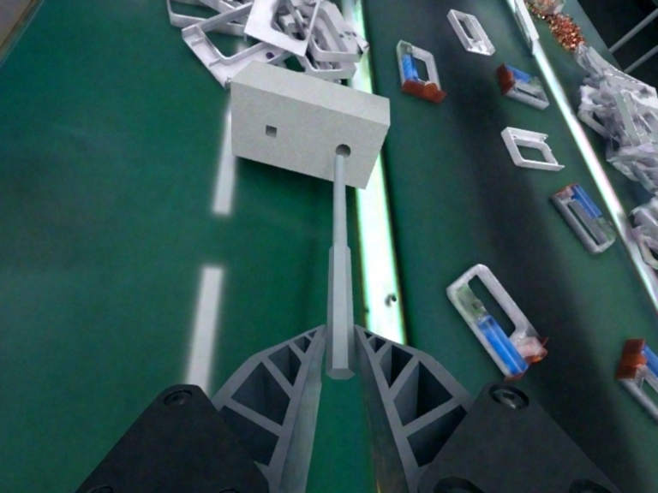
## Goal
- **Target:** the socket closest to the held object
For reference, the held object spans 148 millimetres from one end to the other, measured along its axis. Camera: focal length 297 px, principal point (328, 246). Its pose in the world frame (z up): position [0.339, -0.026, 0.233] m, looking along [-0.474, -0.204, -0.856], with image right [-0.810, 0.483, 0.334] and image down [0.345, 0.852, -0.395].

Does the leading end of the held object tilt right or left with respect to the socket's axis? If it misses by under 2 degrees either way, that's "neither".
Left
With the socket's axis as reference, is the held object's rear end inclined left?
No
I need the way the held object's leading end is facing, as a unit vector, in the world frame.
[-0.60, -0.73, -0.33]
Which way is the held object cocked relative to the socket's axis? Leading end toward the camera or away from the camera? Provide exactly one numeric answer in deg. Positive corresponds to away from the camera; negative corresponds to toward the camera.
2
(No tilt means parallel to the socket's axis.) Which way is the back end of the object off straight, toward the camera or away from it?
Toward the camera, by 2°.
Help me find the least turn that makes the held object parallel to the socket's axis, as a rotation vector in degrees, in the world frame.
[-1, 3, -5]
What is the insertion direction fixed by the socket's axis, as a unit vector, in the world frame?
[-0.68, -0.68, -0.28]
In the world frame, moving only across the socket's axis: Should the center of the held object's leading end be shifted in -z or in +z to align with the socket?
-z
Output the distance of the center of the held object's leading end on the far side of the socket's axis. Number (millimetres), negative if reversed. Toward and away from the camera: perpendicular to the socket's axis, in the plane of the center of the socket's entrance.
-9.0
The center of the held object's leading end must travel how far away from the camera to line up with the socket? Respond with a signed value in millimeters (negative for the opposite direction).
9.0
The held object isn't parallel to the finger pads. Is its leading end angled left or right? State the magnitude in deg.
0 degrees
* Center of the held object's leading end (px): (339, 159)
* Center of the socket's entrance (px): (343, 151)
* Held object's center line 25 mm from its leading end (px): (339, 178)
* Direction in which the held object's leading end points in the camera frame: [0.02, -0.70, 0.72]
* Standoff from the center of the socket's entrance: 29.4 mm
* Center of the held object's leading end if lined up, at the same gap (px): (339, 171)
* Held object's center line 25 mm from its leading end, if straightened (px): (335, 179)
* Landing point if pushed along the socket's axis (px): (343, 140)
